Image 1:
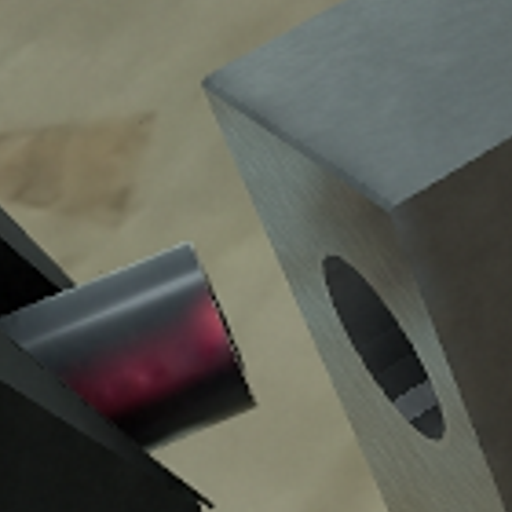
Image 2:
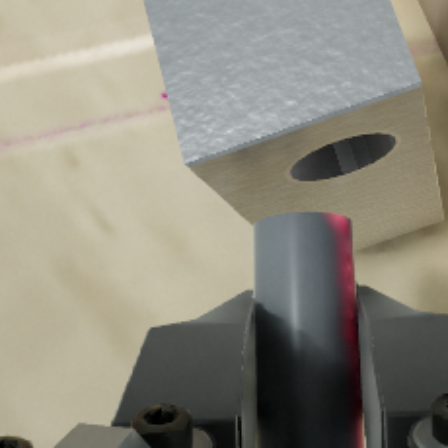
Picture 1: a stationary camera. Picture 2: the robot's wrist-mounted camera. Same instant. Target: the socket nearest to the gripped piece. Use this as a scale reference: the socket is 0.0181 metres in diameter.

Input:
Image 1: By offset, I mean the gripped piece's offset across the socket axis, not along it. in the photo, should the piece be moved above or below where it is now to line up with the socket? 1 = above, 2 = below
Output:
2

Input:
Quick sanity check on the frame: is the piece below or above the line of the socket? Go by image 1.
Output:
Above

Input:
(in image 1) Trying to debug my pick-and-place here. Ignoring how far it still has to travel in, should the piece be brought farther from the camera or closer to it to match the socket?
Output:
Closer

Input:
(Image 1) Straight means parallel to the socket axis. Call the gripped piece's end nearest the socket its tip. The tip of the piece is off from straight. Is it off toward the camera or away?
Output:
toward

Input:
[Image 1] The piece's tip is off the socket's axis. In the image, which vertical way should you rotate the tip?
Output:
Up
